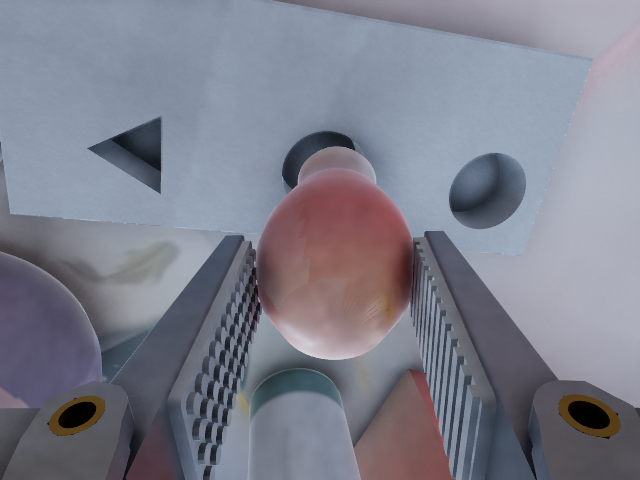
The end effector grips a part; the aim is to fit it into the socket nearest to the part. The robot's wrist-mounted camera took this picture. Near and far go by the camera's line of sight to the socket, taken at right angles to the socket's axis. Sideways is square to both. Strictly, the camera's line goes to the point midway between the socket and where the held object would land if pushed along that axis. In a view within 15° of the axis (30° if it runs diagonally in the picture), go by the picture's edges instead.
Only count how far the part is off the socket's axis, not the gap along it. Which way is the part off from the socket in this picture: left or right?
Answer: right
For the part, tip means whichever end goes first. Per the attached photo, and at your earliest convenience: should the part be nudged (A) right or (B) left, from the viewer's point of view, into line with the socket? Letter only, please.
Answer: B
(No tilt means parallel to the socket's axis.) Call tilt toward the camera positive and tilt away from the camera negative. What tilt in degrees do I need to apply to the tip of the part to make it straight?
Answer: -4°
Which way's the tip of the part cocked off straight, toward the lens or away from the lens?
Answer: Toward
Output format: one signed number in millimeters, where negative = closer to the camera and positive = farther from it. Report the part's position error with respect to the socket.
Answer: 1.7
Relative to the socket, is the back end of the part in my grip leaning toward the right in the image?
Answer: No
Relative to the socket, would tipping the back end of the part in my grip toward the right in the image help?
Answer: Yes
